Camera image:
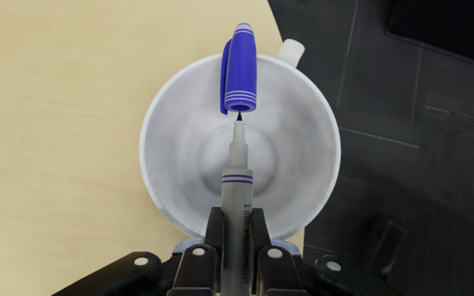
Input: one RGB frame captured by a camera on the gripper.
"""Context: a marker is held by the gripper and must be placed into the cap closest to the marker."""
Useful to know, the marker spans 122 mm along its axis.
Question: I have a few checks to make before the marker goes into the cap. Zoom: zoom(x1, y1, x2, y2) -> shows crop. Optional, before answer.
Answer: zoom(190, 70, 290, 170)
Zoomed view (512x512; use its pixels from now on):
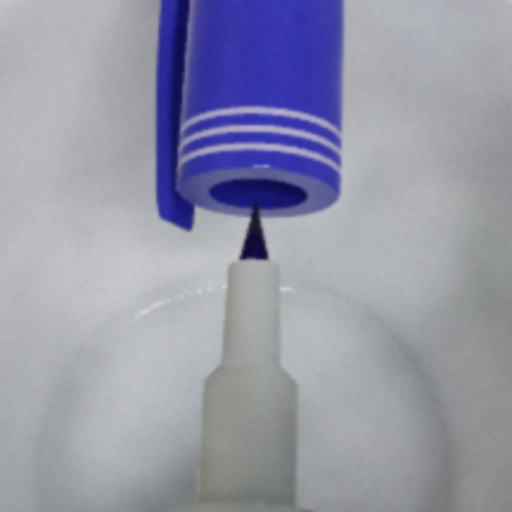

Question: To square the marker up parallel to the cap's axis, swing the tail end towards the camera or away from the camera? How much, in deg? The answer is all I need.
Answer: 5° away

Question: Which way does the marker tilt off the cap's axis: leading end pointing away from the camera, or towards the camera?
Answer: away

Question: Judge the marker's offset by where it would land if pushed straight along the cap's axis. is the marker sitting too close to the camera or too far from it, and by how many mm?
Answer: too close to the camera, 3.0 mm

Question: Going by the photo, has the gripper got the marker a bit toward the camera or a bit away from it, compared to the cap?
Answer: A bit toward the camera, 3.0 mm.

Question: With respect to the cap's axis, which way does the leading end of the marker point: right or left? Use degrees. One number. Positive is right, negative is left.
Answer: -1
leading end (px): (256, 199)
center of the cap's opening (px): (258, 194)
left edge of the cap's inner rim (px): (208, 192)
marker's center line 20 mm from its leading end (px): (250, 375)
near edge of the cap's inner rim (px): (259, 178)
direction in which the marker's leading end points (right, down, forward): [0.03, -0.97, 0.25]
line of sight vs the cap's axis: 72°
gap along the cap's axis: 0.0015 m
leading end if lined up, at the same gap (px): (257, 207)
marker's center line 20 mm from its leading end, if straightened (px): (247, 379)
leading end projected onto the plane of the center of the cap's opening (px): (256, 185)
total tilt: 5°
